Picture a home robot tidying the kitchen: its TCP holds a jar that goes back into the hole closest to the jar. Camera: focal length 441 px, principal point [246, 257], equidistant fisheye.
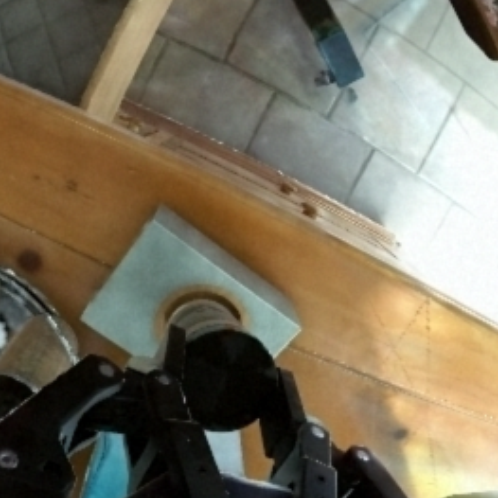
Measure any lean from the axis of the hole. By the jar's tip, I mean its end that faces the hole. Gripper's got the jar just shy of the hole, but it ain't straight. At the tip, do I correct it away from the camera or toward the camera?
Toward

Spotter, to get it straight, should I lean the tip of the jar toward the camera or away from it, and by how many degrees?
Toward the camera, 17°

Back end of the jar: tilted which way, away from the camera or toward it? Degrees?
Toward the camera, 17°

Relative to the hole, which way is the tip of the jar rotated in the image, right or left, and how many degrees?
Left, 6 degrees

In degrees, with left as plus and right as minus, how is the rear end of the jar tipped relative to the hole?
-6°
